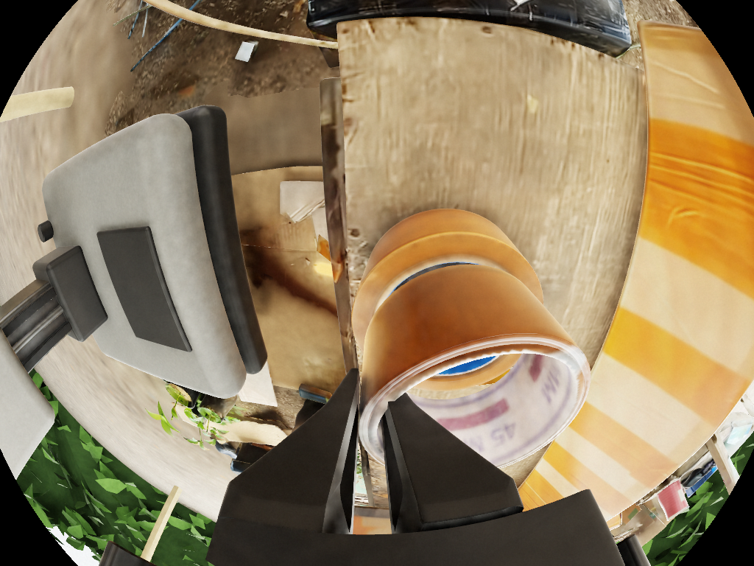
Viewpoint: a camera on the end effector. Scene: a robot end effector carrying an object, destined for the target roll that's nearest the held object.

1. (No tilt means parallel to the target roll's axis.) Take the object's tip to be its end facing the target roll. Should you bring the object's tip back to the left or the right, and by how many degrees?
The right, 4°
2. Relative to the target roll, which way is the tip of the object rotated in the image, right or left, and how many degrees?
Left, 4 degrees
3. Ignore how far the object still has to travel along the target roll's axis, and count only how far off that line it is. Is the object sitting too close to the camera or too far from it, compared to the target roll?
Too close
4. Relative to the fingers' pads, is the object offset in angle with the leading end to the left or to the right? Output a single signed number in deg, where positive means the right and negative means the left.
4
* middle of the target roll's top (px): (450,328)
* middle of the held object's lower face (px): (456,349)
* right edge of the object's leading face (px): (540,326)
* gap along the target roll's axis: 18.3 mm
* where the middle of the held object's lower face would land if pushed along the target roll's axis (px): (452,326)
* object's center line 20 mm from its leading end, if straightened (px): (460,380)
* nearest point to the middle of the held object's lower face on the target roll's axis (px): (454,351)
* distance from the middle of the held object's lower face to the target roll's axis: 1.7 mm
